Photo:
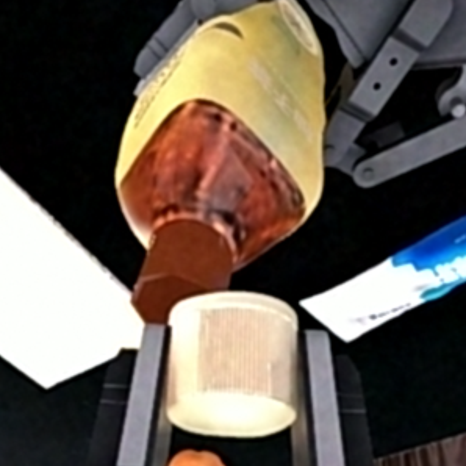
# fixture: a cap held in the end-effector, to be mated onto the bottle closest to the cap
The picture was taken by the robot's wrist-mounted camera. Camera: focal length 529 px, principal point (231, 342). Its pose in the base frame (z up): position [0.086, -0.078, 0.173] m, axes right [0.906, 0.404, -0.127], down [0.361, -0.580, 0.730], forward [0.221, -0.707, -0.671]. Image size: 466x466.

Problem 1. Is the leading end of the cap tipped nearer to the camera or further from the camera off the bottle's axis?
Nearer
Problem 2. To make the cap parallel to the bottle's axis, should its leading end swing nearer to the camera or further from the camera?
Further
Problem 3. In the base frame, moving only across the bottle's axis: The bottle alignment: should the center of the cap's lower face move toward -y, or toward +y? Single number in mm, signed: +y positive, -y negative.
-8.0
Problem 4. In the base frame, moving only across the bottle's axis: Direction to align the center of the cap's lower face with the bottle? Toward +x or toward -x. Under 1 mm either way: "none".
-x
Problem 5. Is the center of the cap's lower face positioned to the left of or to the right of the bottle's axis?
Right
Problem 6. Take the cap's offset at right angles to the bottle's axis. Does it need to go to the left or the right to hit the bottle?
left
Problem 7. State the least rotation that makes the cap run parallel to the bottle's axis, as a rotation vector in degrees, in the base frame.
[-12, -11, 0]
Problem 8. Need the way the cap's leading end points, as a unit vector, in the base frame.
[-0.20, 0.21, -0.96]
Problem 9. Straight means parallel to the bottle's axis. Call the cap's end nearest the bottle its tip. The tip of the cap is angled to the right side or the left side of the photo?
It is angled to the left side.
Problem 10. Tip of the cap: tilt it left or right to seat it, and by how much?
Right by 8.4°
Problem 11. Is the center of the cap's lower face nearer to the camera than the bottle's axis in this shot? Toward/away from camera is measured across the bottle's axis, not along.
Yes
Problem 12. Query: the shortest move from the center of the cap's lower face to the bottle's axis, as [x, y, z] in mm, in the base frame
[-13.5, -8.0, 0.0]
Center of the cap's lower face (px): (233, 320)
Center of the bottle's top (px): (175, 307)
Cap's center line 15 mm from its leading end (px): (232, 376)
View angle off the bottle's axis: 45.5°
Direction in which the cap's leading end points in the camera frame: [0.03, -0.89, 0.45]
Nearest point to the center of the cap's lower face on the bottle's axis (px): (172, 319)
